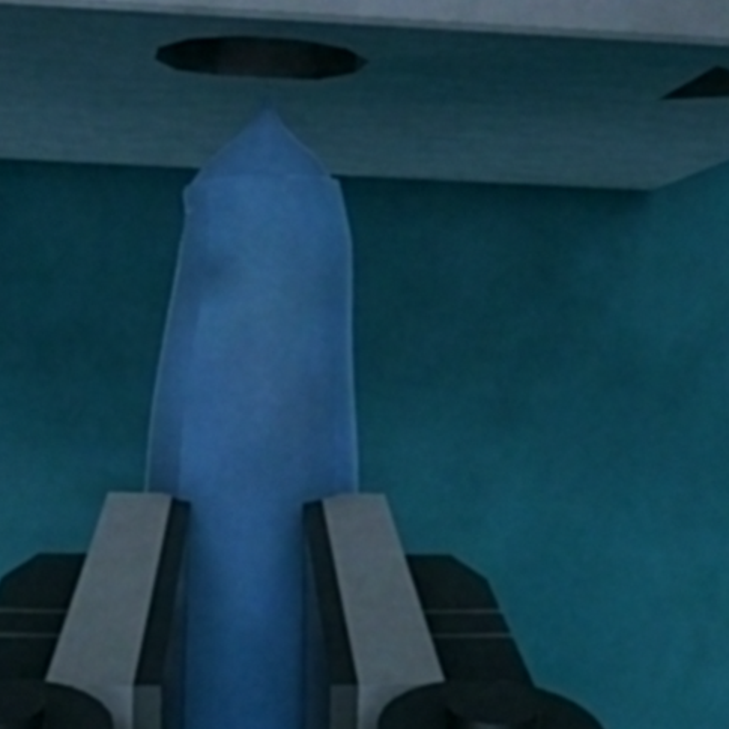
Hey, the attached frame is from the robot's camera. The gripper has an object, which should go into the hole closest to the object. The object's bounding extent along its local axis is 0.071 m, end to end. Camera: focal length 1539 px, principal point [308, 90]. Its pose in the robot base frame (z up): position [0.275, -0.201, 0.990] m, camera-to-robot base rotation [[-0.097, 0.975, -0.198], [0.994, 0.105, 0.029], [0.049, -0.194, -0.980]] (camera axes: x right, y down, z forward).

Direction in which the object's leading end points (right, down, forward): [0.04, -0.97, 0.25]
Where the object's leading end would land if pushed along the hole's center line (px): [269, 53]
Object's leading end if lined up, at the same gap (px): [259, 98]
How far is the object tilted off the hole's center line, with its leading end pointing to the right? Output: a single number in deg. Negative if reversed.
0
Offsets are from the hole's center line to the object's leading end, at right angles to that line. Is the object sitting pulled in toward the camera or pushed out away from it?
Pulled in toward the camera, 2.8 mm.
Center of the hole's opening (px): [261, 60]
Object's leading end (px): [267, 92]
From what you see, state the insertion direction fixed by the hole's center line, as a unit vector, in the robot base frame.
[-1.00, -0.06, 0.00]
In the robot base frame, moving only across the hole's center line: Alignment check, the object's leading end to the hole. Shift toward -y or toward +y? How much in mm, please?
0.6 mm -y
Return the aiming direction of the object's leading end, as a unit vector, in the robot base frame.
[-1.00, -0.06, -0.05]
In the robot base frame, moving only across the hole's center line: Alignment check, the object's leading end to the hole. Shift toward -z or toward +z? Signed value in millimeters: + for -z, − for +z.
+2.8
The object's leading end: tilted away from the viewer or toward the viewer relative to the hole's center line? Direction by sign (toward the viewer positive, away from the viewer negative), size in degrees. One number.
-3
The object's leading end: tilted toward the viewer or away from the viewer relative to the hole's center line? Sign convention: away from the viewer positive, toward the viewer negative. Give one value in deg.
+3
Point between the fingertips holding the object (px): [244, 650]
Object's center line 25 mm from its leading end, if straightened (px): [255, 384]
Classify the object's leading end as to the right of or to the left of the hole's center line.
Right
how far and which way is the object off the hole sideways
0.6 mm right
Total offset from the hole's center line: 2.9 mm
